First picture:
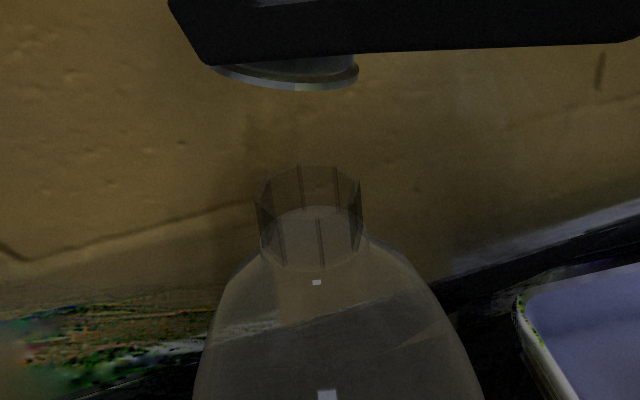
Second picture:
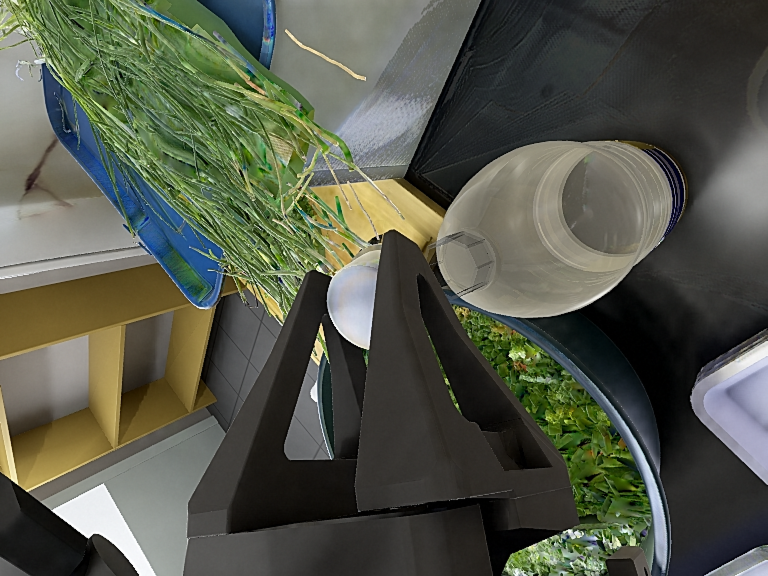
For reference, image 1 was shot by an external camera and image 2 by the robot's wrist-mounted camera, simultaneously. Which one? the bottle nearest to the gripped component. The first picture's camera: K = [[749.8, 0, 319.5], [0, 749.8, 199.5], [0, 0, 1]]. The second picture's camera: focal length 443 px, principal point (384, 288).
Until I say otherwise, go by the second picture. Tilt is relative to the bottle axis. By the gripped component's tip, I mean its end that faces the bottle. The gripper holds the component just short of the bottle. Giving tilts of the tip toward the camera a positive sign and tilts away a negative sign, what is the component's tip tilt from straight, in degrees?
-12°
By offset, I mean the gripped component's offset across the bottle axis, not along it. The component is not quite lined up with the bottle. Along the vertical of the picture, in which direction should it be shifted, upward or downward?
Downward
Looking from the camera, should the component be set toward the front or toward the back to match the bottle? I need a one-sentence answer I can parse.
It should be set toward the front.
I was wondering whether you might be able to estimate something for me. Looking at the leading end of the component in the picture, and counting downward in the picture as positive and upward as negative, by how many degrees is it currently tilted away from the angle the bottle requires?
-10°
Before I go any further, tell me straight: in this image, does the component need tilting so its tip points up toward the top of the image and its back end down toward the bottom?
No
